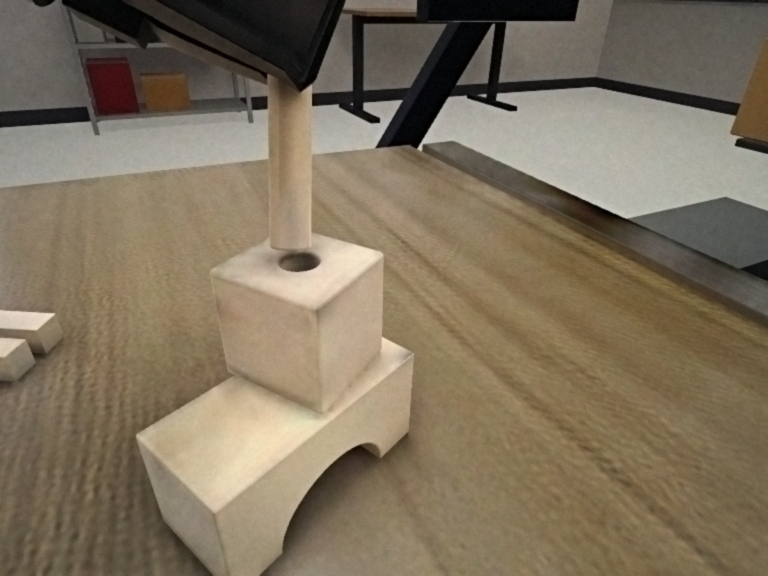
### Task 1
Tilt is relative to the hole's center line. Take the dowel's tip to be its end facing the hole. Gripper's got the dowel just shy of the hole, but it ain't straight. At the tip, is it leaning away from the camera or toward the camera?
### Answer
Toward
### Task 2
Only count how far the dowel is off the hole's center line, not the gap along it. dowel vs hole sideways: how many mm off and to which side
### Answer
1.8 mm, left
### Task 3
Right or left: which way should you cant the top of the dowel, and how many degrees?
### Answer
Left, 4 degrees
